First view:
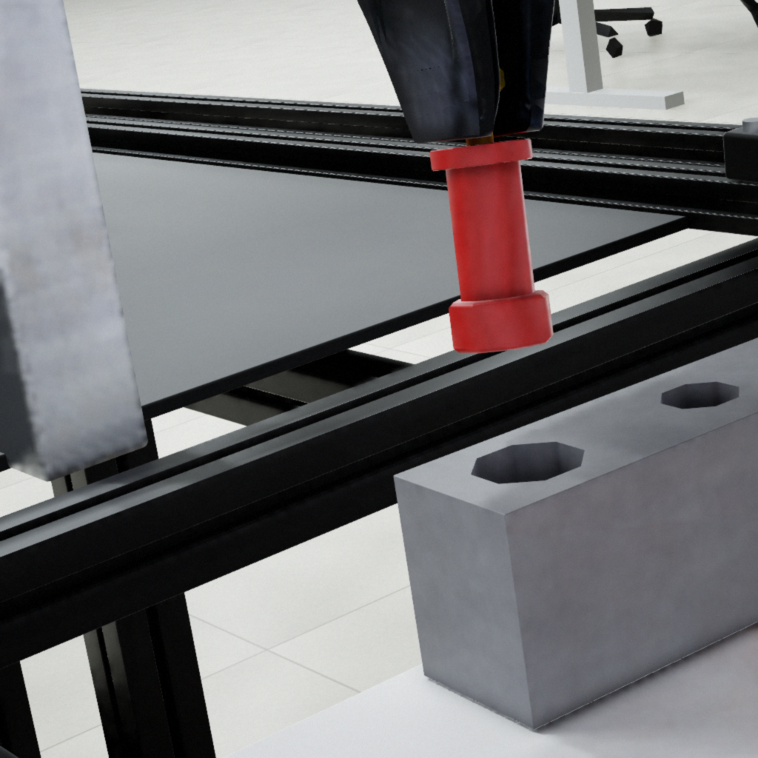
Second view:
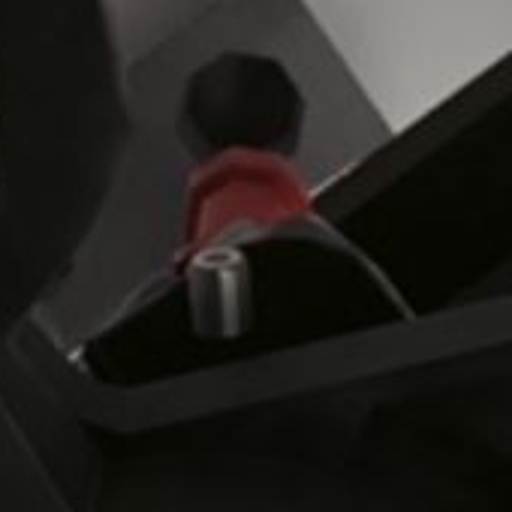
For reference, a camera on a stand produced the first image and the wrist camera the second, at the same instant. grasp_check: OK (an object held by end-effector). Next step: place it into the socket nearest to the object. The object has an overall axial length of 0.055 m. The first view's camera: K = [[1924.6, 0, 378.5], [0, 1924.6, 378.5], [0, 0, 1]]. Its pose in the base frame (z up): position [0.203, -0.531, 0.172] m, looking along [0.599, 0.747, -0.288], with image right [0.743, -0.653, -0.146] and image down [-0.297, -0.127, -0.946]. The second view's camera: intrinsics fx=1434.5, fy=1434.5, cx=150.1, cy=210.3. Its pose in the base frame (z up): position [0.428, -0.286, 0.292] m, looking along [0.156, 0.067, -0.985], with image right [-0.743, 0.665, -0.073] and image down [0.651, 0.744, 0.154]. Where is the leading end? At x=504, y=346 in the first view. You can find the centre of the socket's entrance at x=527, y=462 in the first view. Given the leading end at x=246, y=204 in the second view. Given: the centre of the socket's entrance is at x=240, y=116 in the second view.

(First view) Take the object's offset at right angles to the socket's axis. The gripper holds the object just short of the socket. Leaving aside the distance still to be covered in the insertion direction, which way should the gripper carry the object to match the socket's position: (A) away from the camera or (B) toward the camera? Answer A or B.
B

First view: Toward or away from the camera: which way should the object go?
Toward the camera

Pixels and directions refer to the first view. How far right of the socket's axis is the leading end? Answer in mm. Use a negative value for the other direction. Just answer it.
-1.6

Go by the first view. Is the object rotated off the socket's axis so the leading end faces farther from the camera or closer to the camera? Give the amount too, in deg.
closer, 11°

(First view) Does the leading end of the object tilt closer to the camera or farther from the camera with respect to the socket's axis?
closer

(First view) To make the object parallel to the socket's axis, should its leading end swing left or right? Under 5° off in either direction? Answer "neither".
neither

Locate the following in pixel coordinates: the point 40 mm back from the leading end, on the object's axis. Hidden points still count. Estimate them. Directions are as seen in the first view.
x=480, y=144

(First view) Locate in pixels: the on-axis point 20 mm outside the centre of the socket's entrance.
x=515, y=365

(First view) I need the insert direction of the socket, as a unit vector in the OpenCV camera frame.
[0.15, 0.95, 0.29]

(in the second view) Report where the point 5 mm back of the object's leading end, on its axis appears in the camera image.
x=245, y=215

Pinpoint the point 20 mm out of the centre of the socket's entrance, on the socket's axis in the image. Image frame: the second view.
x=238, y=127

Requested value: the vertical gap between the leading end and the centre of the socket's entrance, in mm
20.4 mm

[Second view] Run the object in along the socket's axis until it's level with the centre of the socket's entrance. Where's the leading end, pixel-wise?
x=247, y=187

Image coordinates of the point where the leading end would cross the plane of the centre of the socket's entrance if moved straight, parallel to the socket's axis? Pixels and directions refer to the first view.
x=517, y=442
